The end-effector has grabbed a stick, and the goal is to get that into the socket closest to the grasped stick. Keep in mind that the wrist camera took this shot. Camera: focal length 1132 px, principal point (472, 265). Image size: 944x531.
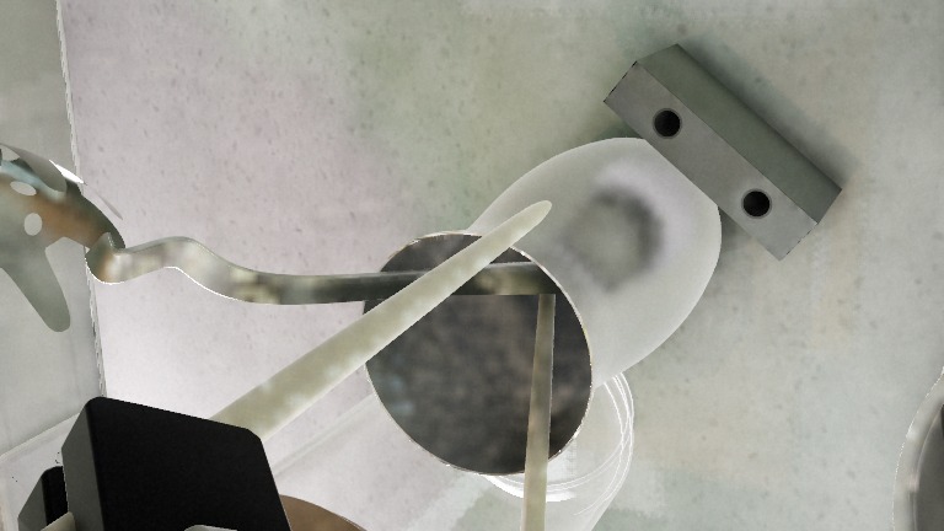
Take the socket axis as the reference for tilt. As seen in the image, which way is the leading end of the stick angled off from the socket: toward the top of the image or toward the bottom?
bottom
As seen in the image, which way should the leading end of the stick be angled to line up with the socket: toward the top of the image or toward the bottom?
top
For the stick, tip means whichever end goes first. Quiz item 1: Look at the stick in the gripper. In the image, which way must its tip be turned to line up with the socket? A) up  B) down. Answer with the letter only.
A
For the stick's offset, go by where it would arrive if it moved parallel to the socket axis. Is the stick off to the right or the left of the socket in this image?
The left
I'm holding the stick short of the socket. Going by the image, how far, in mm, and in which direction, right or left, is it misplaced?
1 mm, left
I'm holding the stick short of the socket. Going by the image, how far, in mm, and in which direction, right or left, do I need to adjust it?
1 mm, right
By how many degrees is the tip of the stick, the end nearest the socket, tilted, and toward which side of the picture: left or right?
10° to the left
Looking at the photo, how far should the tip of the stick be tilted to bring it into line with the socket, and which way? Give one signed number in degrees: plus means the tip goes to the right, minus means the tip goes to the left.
10°
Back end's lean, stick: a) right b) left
a
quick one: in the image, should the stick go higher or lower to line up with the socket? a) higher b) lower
a
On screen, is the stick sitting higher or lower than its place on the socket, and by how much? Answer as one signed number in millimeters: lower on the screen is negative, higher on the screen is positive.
-3 mm
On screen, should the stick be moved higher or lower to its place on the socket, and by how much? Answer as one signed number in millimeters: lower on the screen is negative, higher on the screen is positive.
+3 mm
